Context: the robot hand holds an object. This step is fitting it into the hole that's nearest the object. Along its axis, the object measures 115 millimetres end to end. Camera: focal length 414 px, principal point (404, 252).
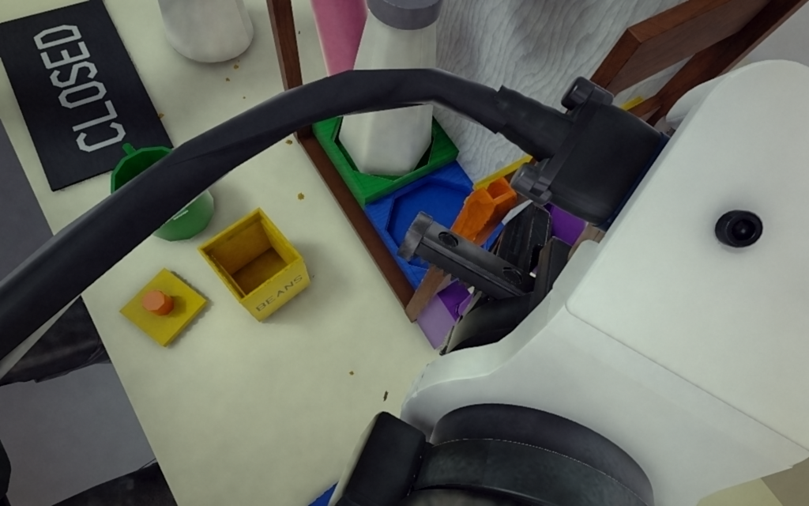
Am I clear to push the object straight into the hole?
Not yet. Tilt the object's back end 6° to the left and 8° toward the bottom of the picture, pivoting on its leading end. Shift the object 2.6 mm to the right and 2.2 mm toward the top of the picture. Then push it straight in.
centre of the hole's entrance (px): (465, 310)
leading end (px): (463, 312)
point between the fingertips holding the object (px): (551, 223)
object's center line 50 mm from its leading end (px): (496, 280)
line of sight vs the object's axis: 29°
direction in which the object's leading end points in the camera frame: [-0.23, 0.46, 0.86]
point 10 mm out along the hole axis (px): (469, 307)
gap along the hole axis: 4.8 mm
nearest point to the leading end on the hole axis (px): (467, 309)
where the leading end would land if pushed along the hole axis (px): (461, 313)
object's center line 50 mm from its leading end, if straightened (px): (487, 292)
